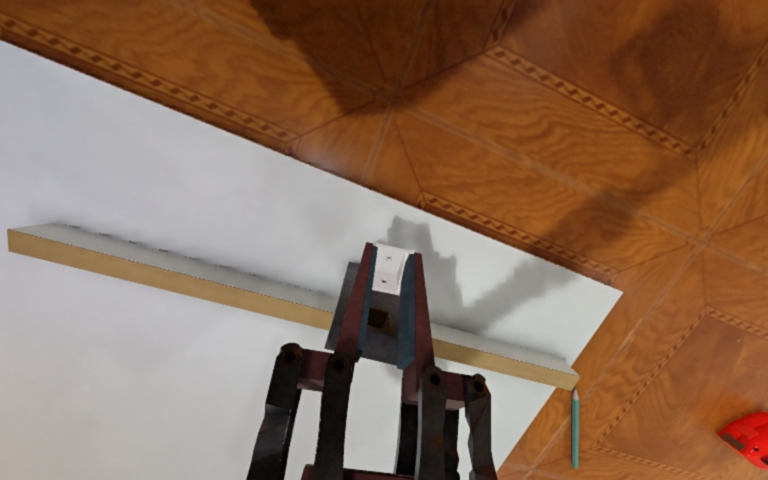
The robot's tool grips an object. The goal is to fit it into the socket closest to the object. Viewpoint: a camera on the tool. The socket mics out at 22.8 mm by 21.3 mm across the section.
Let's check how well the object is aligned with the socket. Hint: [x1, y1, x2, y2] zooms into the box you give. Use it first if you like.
[280, 210, 430, 360]
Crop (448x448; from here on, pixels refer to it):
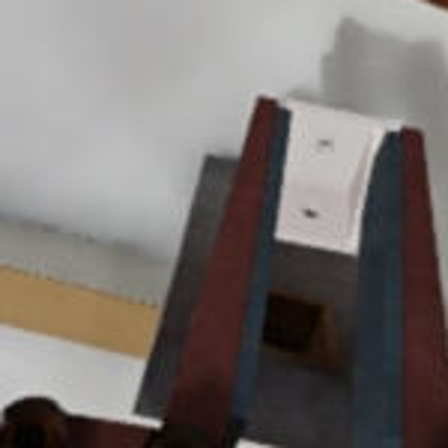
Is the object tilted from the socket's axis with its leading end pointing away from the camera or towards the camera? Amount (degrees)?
26° away
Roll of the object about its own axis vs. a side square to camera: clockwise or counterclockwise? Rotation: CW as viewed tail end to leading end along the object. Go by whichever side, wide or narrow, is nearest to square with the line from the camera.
Counterclockwise
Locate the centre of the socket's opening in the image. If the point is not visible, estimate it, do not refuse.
(279, 319)
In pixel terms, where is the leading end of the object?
(309, 209)
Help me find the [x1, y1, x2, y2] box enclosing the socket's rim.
[229, 283, 329, 360]
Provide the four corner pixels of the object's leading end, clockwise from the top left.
(268, 168), (355, 186), (354, 254), (258, 235)
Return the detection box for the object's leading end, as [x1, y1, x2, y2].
[258, 168, 355, 254]
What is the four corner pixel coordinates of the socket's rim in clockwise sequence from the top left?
(234, 283), (323, 306), (329, 360), (229, 335)
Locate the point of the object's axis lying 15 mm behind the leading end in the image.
(326, 164)
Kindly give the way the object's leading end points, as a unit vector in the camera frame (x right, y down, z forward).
[-0.23, 0.74, 0.64]
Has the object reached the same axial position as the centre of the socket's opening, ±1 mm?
No
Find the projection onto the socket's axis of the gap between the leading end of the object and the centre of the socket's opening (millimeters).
28
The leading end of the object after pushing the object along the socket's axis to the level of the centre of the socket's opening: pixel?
(271, 317)
